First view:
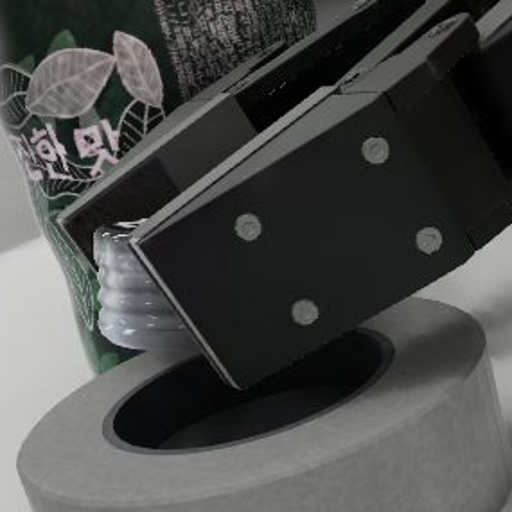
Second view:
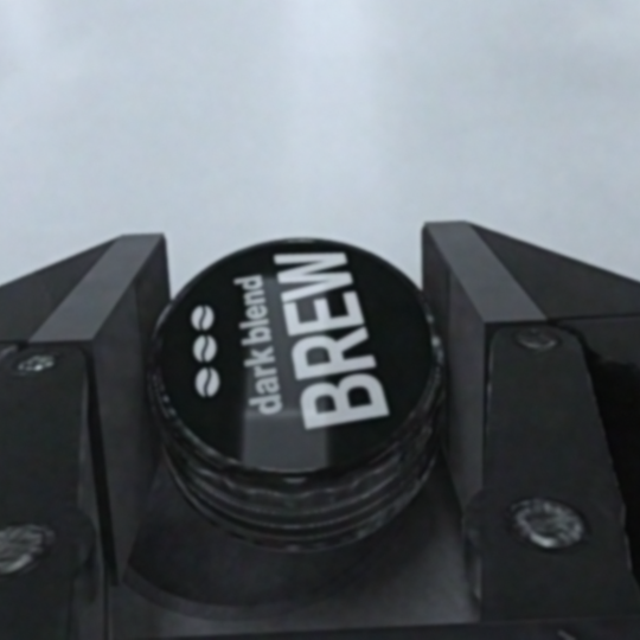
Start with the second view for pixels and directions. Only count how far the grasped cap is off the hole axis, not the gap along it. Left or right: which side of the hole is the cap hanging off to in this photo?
right
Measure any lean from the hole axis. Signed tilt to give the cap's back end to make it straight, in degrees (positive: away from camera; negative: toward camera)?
+12.9°
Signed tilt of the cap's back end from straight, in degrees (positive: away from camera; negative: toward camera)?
-12.9°
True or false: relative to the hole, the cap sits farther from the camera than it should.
False
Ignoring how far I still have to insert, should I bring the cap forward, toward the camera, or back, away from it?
I should bring it back.
